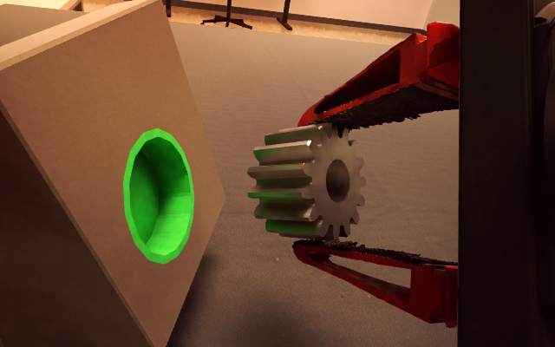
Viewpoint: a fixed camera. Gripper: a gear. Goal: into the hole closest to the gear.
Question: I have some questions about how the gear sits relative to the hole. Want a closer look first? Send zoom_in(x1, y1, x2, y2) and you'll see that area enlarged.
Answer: zoom_in(80, 47, 380, 347)
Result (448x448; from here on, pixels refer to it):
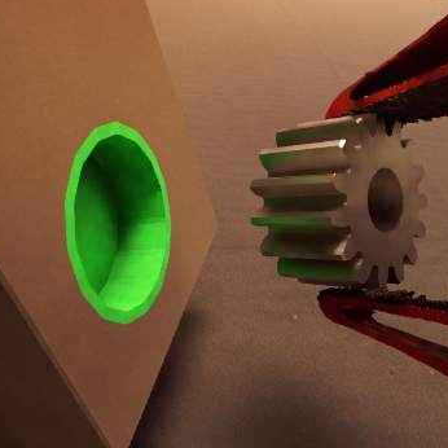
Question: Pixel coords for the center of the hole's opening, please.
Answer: (127, 221)
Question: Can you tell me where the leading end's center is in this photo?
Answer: (305, 203)
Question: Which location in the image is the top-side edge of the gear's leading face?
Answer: (301, 124)
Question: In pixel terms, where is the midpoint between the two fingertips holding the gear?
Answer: (328, 205)
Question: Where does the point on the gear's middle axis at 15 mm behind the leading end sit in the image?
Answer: (350, 201)
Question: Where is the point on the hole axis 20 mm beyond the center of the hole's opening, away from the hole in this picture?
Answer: (202, 216)
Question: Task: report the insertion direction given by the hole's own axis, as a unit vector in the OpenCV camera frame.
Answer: [-0.97, 0.08, 0.21]
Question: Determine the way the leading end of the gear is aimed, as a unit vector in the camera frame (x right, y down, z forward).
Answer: [-0.75, 0.04, 0.66]
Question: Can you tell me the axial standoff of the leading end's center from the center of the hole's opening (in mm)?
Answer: 41.4 mm
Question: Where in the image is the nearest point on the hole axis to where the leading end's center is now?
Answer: (288, 210)
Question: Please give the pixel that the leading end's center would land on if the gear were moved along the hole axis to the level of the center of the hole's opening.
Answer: (163, 213)
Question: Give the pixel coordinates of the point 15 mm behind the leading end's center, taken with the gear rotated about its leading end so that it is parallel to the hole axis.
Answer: (360, 198)
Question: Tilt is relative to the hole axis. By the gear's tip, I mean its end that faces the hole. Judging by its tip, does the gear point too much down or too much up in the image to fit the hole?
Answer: up
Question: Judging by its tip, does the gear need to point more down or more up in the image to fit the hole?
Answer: down
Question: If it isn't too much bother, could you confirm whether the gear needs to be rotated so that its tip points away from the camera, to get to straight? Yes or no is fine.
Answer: No
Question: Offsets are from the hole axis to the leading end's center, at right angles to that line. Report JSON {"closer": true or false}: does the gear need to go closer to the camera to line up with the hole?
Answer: {"closer": true}
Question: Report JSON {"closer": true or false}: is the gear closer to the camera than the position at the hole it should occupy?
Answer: {"closer": false}
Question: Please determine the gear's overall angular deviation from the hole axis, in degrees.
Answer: 29°
